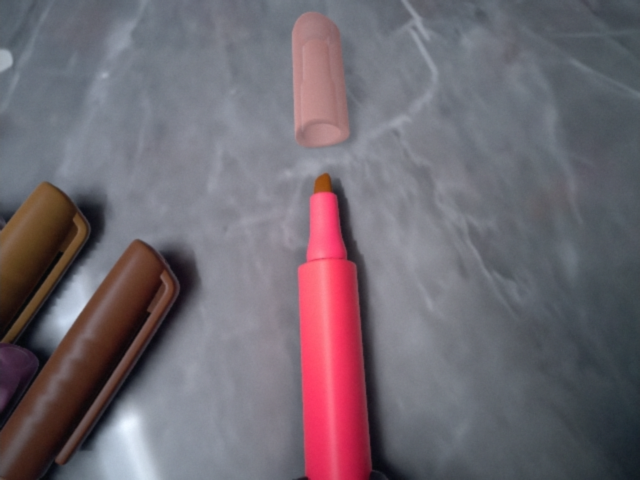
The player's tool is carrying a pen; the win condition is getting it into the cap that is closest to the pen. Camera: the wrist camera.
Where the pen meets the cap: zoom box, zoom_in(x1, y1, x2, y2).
zoom_in(220, 90, 440, 310)
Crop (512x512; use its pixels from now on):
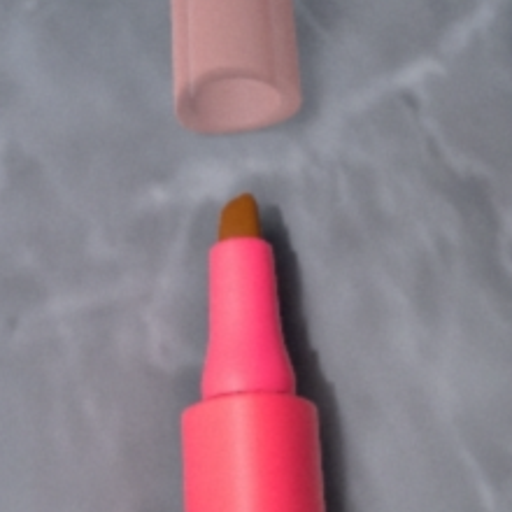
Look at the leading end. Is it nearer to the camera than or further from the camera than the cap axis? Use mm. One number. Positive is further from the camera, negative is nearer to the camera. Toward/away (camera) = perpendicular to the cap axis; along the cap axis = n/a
+2.1
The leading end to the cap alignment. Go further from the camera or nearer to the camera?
Nearer
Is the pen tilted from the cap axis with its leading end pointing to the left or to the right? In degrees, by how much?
Right, 0.3°
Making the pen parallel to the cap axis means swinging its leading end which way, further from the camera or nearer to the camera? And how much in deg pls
Nearer, 0.5°
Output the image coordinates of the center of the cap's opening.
x=234, y=103
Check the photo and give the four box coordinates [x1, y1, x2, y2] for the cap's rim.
[191, 80, 278, 125]
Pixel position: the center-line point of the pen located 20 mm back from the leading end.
x=250, y=352
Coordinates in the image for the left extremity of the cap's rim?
x=190, y=106
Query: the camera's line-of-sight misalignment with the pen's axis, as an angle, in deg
64.5°
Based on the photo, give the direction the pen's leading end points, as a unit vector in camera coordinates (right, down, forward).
[-0.05, -0.96, 0.27]
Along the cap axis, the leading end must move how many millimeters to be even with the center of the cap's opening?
10.8 mm
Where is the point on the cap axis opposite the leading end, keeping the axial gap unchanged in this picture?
x=240, y=185
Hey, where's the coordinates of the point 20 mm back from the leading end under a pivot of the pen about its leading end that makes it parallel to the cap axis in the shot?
x=251, y=352
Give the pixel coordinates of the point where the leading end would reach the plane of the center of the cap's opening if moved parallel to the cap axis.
x=236, y=112
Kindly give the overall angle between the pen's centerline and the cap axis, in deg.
0.6°
